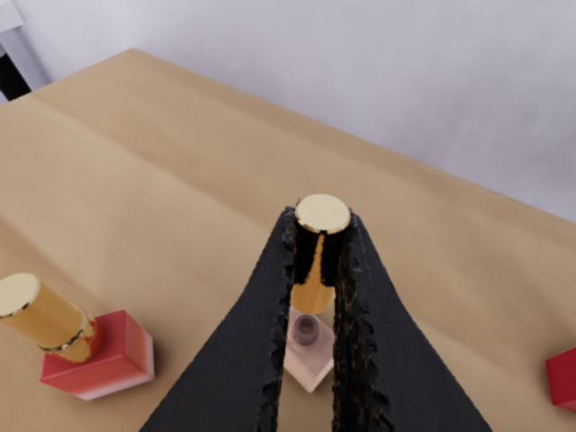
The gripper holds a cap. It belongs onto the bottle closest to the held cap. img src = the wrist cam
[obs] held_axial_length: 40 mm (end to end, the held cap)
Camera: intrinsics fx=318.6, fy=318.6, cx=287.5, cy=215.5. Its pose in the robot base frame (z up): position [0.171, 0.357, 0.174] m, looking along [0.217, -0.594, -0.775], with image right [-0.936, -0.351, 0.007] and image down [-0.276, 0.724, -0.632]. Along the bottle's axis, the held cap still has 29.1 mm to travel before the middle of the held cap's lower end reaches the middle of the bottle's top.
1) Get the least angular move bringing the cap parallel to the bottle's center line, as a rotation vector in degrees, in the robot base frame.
[-5, -1, 0]
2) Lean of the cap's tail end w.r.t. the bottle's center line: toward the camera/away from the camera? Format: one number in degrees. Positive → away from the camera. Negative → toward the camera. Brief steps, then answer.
Lower end at (310, 292)
30 mm back along its center line: (319, 235)
If it were straight, that would be at (317, 243)
The difference has a component of 8.4 px away from the camera
At about 2.99 px/mm, that's 8.4 / 2.99 = 2.8 mm
Its tail end leans asin(2.8 / 30) = 5° that way, so its lower end points toward the camera
Answer: +5
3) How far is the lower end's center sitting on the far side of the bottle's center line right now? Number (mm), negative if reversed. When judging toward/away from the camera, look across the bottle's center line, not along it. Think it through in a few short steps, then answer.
Lower end at (310, 292), bottle at (306, 326)
Gap along the axis ≈ 29.1 mm
Pushed straight on, it lands at (306, 324)
Its miss has a component of 2.0 px away from the camera
Scale that way ≈ 2.38 px/mm
Offset = 2.0 / 2.38 = 0.8 mm
Answer: +0.8
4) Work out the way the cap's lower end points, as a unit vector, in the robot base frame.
[-0.01, 0.09, -1.00]
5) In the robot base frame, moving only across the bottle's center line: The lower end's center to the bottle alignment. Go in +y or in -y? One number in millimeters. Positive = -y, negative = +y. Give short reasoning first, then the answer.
Move right ≈ 0.2 mm, along [-0.98, -0.18, 0.00]
Move away from the camera ≈ -0.8 mm, along [0.18, -0.98, 0.00]
y: 0.2 × -0.18 + -0.8 × -0.98 = 0.7 mm
Answer: -0.7
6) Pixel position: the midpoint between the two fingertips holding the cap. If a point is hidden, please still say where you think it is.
(318, 221)
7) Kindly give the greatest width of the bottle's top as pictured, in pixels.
25
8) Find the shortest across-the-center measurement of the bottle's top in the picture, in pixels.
24
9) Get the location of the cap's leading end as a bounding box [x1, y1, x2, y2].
[287, 273, 333, 314]
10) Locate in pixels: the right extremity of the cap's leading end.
(334, 296)
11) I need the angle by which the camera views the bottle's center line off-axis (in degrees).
20
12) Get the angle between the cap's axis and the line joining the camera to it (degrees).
31
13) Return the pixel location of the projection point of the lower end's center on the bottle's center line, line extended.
(310, 295)
